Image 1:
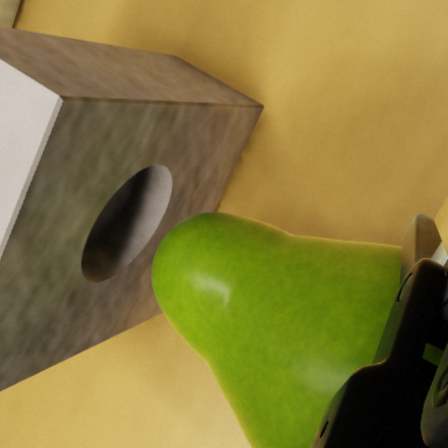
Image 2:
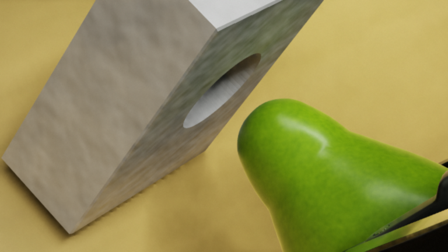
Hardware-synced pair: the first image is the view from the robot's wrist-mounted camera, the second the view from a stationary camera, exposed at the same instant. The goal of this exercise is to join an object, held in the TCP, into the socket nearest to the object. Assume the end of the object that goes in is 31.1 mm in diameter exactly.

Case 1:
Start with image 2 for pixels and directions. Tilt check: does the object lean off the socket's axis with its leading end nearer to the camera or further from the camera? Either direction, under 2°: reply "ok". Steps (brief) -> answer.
If it were straight, the object would be seen about 80° from end-on
It's seen about 80° from end-on
Its back end leans 80 - 80 = 0°
=> ok
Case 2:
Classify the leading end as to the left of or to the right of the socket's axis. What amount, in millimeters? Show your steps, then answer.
Leading end at (252, 113), socket at (222, 91)
Gap along the axis ≈ 12.5 mm
Pushed straight in, it lands at (227, 87)
Its miss has a component of 6.4 px to the right
Scale that way ≈ 2.98 px/mm
Offset = 6.4 / 2.98 = 2.1 mm
=> 2.1 mm right
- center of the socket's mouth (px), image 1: (129, 224)
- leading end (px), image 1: (168, 242)
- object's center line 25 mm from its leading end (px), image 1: (247, 296)
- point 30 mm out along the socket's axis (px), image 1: (221, 285)
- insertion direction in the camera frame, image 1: [-0.82, -0.50, 0.29]
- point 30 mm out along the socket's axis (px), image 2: (283, 155)
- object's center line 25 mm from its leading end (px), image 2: (305, 166)
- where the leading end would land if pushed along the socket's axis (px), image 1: (130, 217)
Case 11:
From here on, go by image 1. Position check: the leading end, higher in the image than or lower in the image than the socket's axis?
higher
